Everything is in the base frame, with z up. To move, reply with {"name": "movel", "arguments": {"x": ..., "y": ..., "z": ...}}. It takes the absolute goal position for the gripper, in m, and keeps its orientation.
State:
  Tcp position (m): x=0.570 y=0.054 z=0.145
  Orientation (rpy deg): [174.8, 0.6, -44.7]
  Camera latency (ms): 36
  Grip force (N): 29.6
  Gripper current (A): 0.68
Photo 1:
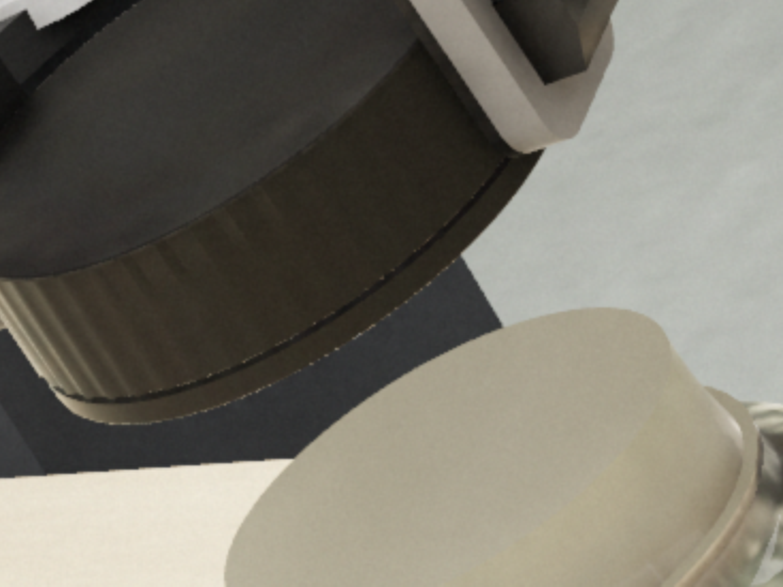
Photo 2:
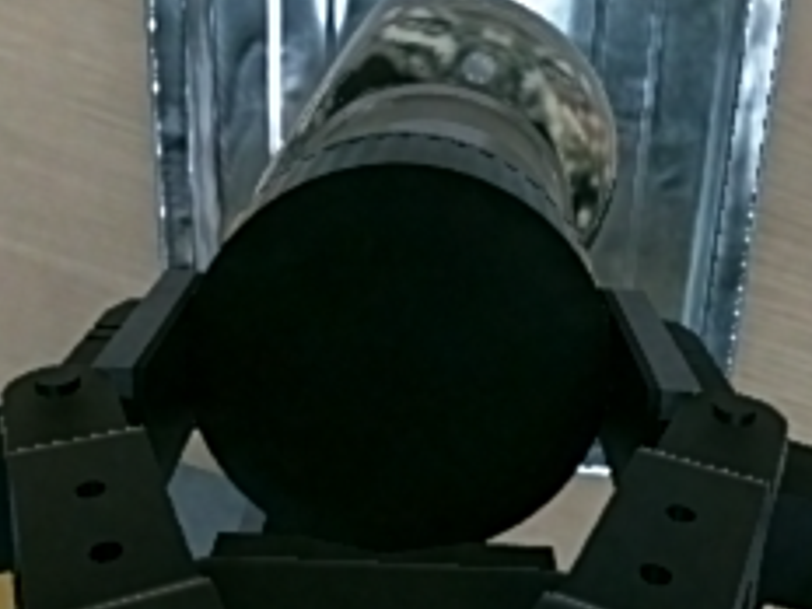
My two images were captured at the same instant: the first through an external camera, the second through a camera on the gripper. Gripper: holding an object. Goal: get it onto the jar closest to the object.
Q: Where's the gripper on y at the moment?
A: 0.054 m

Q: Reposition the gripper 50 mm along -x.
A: {"name": "movel", "arguments": {"x": 0.520, "y": 0.054, "z": 0.145}}
